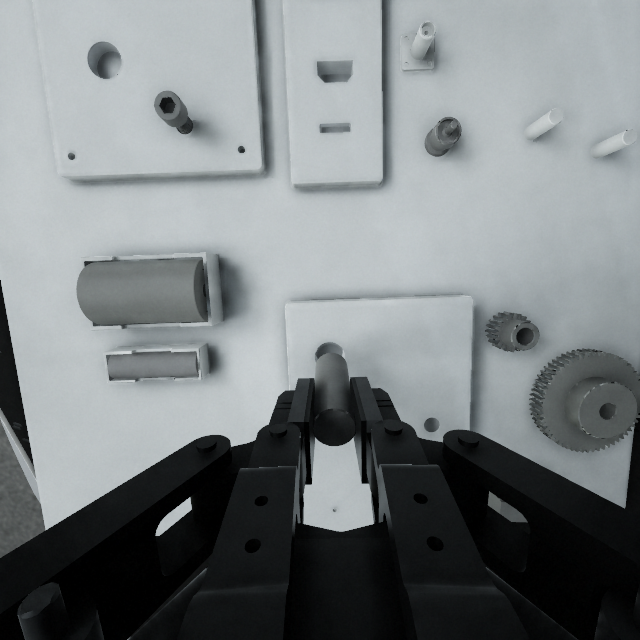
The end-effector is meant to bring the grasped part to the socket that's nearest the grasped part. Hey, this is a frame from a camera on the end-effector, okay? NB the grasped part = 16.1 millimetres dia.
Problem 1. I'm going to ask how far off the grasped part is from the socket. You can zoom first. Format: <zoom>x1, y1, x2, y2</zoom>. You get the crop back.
<zoom>270, 300, 420, 450</zoom>
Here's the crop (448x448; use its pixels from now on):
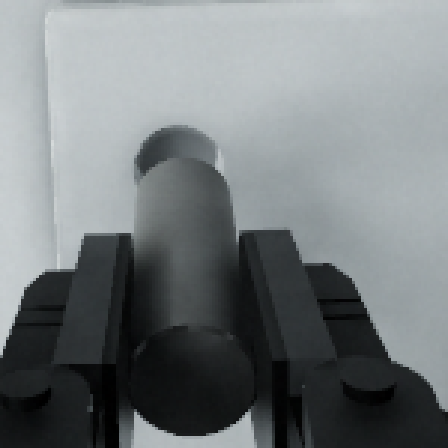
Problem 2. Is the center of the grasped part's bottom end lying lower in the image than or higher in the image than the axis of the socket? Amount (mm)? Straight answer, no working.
0 mm
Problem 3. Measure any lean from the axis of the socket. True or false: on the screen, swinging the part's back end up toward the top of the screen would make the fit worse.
False
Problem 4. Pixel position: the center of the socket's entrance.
[178, 169]
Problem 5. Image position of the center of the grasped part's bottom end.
[183, 200]
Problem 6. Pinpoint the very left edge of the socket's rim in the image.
[134, 169]
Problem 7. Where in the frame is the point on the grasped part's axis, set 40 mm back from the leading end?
[190, 339]
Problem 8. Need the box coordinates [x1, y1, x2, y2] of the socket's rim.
[134, 126, 222, 212]
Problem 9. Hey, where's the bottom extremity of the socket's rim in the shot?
[178, 212]
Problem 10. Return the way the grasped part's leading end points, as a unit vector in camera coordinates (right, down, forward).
[0.01, -0.31, 0.95]
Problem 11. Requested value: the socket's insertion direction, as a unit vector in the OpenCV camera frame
[-0.01, -0.14, 0.99]
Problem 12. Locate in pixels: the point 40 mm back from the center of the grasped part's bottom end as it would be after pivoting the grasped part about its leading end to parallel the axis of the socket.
[197, 290]
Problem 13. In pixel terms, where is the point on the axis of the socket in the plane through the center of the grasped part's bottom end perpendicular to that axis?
[183, 199]
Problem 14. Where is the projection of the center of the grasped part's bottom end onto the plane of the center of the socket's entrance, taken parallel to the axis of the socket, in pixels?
[178, 170]
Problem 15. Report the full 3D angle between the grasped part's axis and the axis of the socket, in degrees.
10°
